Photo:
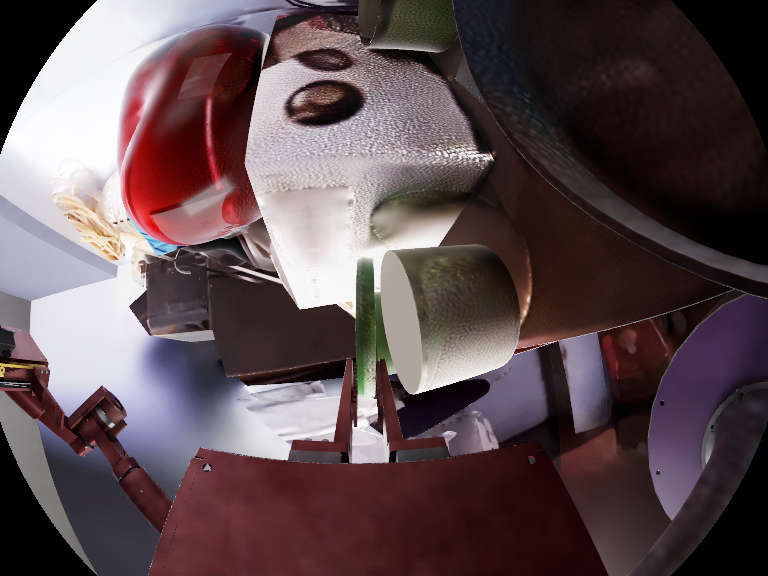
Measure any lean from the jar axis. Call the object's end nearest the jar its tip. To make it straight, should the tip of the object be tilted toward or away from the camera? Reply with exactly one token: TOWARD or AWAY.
AWAY
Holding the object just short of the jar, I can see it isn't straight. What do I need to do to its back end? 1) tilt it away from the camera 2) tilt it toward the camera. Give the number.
2
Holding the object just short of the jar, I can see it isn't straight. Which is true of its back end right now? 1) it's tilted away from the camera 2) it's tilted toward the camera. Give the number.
1
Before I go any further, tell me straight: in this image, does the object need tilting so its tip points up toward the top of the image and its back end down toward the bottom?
Yes
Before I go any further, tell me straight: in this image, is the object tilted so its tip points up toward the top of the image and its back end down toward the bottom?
No
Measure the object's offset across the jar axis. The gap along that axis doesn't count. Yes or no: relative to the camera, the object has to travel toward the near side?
Yes
